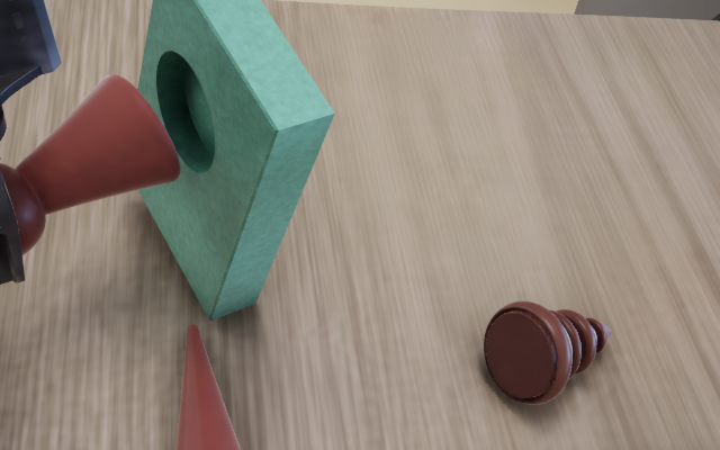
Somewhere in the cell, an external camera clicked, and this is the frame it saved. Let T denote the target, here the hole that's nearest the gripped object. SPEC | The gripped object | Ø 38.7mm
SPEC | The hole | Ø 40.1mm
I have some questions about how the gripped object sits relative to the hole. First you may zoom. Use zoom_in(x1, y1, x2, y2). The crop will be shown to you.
zoom_in(0, 0, 370, 370)
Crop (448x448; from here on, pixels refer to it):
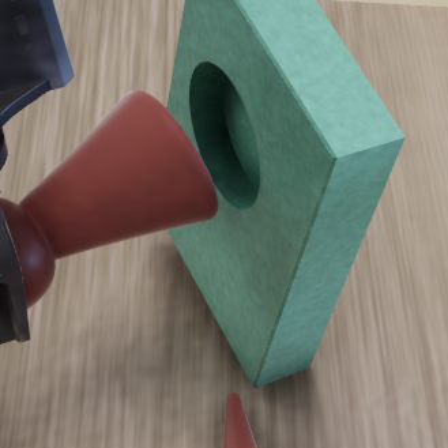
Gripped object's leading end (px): [178, 151]
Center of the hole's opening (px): [223, 136]
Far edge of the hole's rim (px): [197, 144]
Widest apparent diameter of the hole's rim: 154 px
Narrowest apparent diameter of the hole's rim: 57 px
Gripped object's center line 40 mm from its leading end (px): [44, 233]
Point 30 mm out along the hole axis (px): [116, 166]
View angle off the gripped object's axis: 76°
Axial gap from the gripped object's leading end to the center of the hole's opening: 12.2 mm
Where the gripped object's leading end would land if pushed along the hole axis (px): [220, 139]

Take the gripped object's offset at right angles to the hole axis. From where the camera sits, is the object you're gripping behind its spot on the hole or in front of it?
Behind

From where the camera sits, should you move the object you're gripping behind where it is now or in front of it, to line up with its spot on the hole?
In front

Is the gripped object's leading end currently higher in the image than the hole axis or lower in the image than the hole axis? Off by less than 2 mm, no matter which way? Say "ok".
ok

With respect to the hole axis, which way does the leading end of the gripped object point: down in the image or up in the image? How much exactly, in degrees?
Up, 15°

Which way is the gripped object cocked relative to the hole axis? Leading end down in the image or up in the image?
Up

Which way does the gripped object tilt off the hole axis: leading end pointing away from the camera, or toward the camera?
Toward
